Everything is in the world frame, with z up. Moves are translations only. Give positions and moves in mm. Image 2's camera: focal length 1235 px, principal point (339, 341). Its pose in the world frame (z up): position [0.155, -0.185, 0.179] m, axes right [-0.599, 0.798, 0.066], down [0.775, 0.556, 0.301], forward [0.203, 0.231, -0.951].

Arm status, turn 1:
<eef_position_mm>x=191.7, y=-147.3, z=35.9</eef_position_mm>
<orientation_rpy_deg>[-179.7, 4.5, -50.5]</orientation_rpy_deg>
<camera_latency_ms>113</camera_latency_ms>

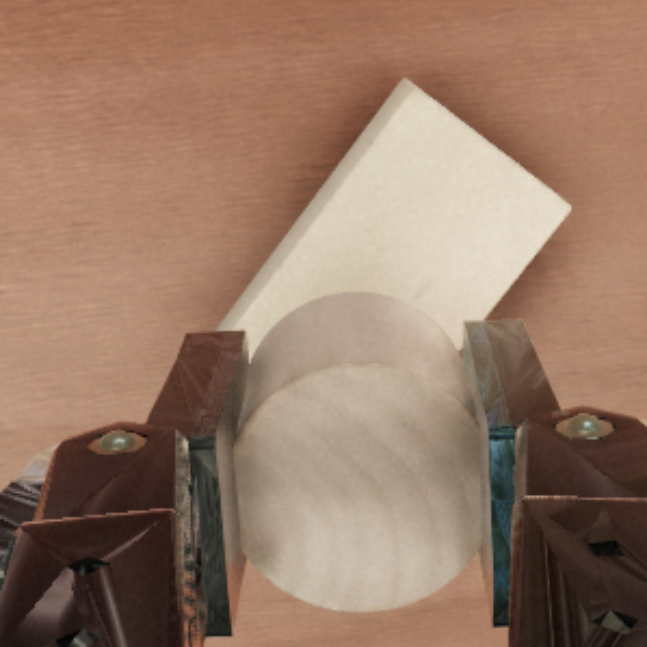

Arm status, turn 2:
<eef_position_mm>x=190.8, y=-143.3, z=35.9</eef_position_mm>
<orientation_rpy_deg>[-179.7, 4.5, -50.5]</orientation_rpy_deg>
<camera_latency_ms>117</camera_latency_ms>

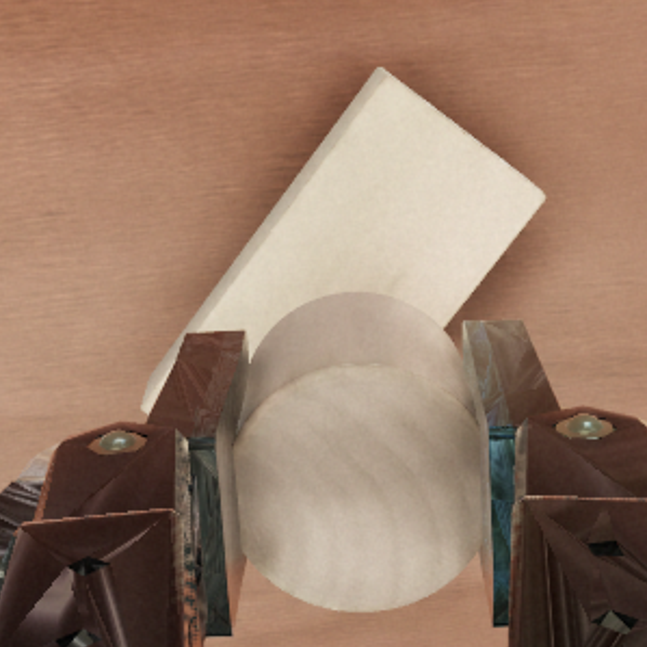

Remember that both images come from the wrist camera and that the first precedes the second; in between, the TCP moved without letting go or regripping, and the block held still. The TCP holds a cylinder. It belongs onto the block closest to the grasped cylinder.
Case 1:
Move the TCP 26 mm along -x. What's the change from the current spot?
x=-26.0, y=0.0, z=0.0
